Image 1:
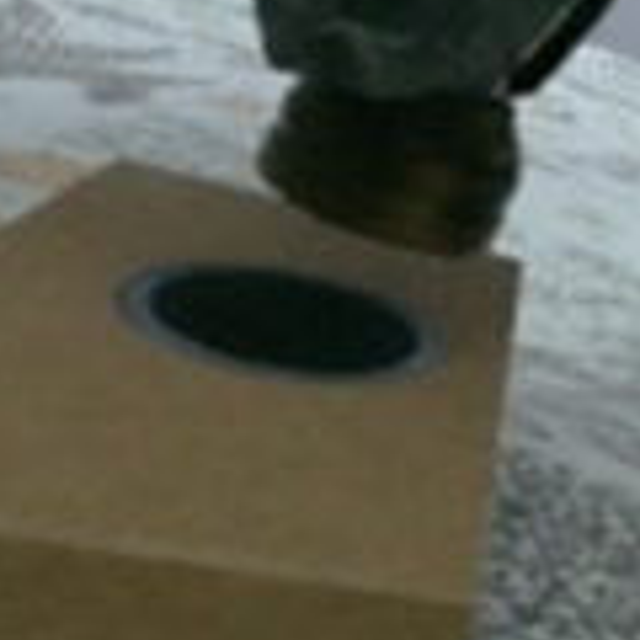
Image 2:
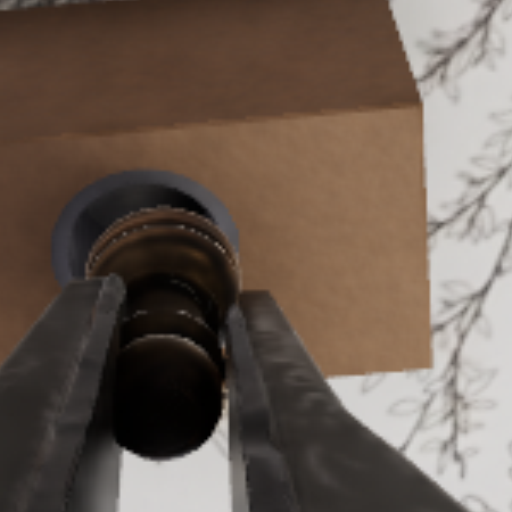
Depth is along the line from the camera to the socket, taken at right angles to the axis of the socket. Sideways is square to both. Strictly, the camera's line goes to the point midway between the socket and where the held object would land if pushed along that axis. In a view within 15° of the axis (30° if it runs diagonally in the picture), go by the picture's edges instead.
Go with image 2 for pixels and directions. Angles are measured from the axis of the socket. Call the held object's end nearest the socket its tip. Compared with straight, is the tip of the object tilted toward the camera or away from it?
The tip is tilted 7° away from the camera.
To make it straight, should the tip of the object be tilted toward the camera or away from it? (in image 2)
The tip should be tilted 7° toward the camera.
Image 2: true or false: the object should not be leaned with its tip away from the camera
true
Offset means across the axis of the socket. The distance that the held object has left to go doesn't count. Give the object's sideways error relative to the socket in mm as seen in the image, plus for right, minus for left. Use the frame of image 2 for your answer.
+2.0 mm
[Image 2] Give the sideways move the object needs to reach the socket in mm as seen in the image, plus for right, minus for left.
-2.0 mm
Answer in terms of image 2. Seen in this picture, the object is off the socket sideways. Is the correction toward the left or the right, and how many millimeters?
Toward the left, 2.0 mm
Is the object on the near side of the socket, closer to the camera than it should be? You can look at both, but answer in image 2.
Yes
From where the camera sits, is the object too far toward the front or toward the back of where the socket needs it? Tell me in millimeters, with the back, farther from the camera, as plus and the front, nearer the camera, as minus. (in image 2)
-3.6 mm
